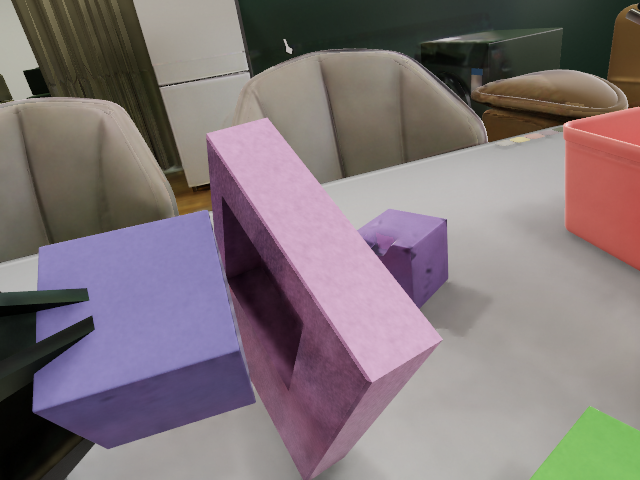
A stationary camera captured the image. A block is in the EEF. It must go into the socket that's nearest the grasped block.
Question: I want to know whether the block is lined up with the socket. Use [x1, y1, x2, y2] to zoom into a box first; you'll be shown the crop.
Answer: [0, 100, 380, 480]
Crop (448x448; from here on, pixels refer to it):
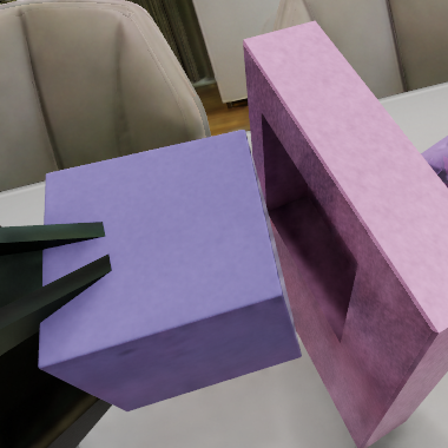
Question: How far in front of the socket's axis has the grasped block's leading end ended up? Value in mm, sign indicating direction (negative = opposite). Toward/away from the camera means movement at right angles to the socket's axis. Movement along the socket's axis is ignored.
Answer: 2.8
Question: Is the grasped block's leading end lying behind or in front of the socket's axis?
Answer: In front
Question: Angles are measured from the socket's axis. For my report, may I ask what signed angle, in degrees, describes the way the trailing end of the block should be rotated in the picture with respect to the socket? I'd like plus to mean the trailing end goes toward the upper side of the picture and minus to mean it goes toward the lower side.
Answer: -9°
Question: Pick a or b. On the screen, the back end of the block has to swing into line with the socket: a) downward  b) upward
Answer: a
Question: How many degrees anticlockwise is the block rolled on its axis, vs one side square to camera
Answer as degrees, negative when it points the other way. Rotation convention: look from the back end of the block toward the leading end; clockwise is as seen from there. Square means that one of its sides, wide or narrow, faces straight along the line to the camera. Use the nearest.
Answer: 27
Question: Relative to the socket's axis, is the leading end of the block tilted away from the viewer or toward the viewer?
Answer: Toward
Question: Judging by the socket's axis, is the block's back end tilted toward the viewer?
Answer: No
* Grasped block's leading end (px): [274, 247]
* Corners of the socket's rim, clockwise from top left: [260, 108], [359, 265], [340, 343], [266, 212]
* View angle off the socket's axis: 76°
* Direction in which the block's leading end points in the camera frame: [0.95, -0.23, 0.20]
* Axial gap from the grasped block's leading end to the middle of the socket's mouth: 11.5 mm
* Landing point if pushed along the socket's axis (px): [305, 233]
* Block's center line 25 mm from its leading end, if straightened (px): [202, 279]
